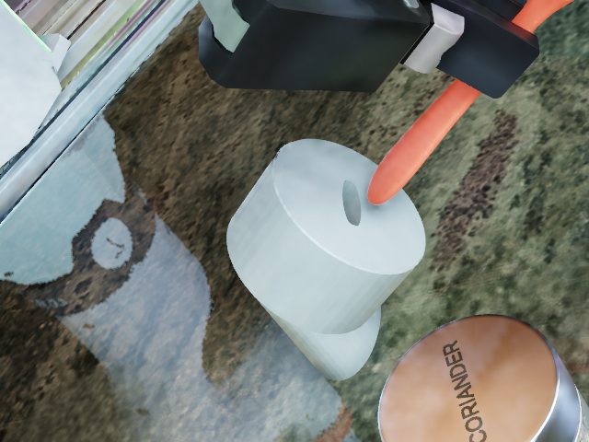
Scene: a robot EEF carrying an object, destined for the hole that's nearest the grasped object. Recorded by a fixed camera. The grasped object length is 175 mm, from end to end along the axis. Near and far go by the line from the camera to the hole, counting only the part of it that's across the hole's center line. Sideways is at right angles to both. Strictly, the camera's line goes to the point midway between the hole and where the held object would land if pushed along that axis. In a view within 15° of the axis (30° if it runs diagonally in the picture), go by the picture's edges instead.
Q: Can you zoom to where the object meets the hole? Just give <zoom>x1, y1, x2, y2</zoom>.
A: <zoom>280, 50, 490, 260</zoom>
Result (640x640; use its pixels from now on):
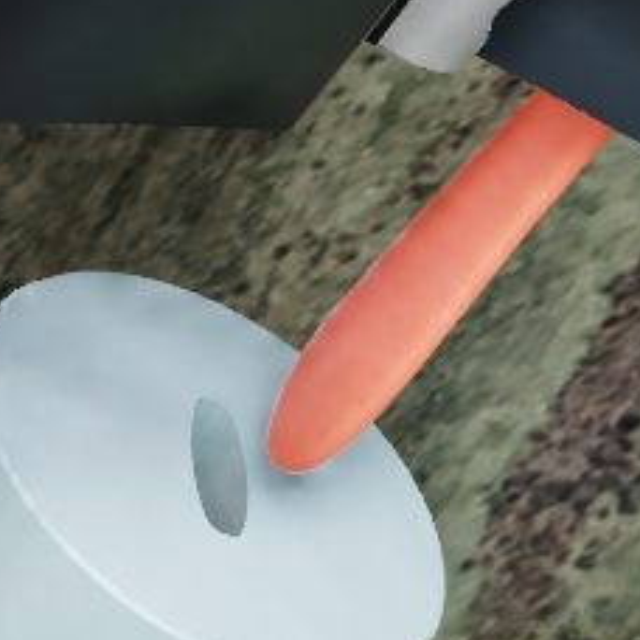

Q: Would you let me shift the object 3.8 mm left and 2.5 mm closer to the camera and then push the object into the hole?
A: Not yet. Tilt the object's tail end 3 degrees left, pivoting on its leading end. Then make that move, and slide it straight in.
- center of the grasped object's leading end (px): (271, 453)
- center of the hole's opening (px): (219, 466)
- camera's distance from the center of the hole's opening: 36.0 cm
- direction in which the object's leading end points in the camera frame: [-0.52, 0.62, 0.59]
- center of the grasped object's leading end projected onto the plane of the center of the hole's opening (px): (252, 477)
